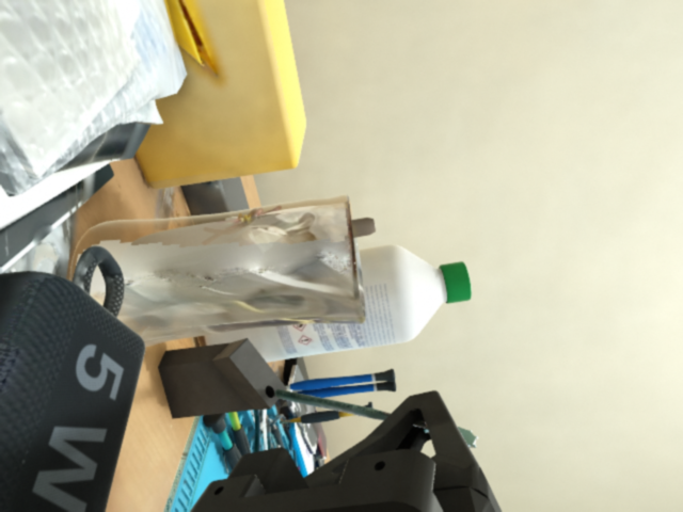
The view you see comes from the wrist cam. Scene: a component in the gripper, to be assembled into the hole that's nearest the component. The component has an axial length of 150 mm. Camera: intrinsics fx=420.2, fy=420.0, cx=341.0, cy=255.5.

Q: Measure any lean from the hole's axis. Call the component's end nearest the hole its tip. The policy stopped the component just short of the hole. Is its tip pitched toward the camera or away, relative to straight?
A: Its tip is pitched away from the camera.
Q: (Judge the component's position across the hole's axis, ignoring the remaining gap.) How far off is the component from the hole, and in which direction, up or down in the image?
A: 1.4 mm down
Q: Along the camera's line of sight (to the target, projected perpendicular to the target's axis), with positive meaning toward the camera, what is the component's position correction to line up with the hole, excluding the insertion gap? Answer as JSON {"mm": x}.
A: {"mm": 4.3}
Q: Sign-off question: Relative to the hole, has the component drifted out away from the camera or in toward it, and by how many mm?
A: Out away from the camera, 4.3 mm
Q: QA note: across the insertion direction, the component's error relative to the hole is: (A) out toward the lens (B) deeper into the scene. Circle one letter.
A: B
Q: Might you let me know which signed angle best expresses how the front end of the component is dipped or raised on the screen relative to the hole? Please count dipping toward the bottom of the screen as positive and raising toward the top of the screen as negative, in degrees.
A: -9°
